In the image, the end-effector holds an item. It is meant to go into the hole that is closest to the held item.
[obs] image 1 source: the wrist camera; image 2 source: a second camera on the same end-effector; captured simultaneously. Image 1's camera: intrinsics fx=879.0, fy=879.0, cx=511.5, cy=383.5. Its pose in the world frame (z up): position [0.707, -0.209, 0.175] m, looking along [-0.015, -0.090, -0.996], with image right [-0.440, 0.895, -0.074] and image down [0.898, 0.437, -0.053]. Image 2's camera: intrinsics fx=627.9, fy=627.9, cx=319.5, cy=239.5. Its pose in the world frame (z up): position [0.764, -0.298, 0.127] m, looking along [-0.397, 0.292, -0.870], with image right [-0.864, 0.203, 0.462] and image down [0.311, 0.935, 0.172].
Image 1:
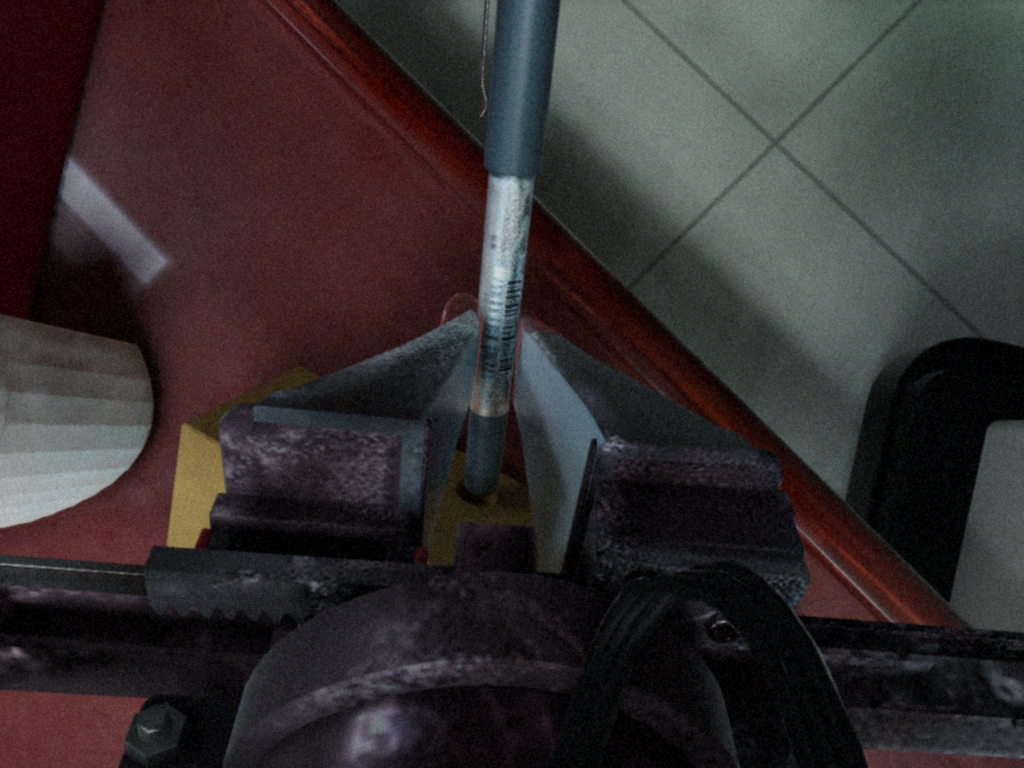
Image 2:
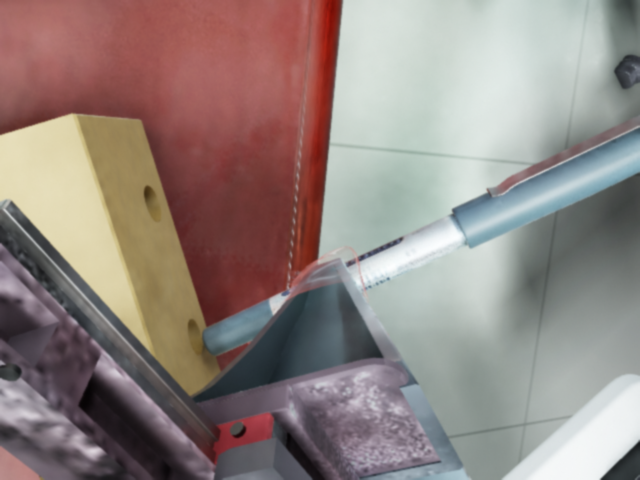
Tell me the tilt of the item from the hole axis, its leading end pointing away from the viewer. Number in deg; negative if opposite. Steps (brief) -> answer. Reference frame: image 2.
If it were straight, the item would be seen about 72° from end-on
It's seen about 67° from end-on
Its rear end leans 72 - 67 = 5° toward the viewer, so its leading end points away from the viewer
Answer: 5
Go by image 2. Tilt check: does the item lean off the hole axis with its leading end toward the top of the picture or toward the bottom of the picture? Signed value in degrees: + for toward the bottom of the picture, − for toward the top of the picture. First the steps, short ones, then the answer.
Leading end at [208, 343]
50 mm back along its center line: [365, 272]
If it were straight, that would be at [377, 299]
The difference has a component of 29.6 px toward the top of the picture
At about 3.62 px/mm, that's 29.6 / 3.62 = 8.2 mm
Its rear end leans asin(8.2 / 50) = 9° that way, so its leading end points toward the bottom of the picture
Answer: 9
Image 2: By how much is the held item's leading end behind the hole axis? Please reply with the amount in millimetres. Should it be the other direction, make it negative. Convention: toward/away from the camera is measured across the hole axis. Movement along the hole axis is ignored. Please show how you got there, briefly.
Image 2: leading end at [208, 343], hole at [195, 336]
Image 1: leading end at [481, 487], hole at [476, 492]
Let g be the gap along the axis, d the offset away from image 2's camera, and s the offset downward in image 2
s ≈ 2.7 mm
In image 2 it looks 3.3 mm out along the axis: 0.95 g + 0.32 d = 3.3
In image 1 it looks 0.8 mm across the axis (right is positive): 0.51 d + 0.86 s = 0.8
Solving: g = 4.5 mm, d = -3.0 mm
Answer: -3.0
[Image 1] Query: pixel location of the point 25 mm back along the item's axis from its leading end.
[490, 397]
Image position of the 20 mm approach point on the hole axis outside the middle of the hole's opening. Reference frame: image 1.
[498, 426]
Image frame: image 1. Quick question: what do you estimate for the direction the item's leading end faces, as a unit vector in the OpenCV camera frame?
[-0.10, 0.89, 0.45]
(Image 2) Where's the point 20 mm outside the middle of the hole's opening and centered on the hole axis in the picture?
[260, 320]
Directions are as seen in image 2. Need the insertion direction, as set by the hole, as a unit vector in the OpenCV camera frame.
[-0.96, 0.26, 0.10]
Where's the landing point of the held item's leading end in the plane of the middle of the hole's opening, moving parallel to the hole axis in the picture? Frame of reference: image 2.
[194, 346]
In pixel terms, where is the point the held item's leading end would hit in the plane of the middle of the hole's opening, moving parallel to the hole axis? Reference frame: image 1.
[476, 501]
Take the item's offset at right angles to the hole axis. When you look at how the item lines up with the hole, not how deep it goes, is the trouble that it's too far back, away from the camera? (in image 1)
No
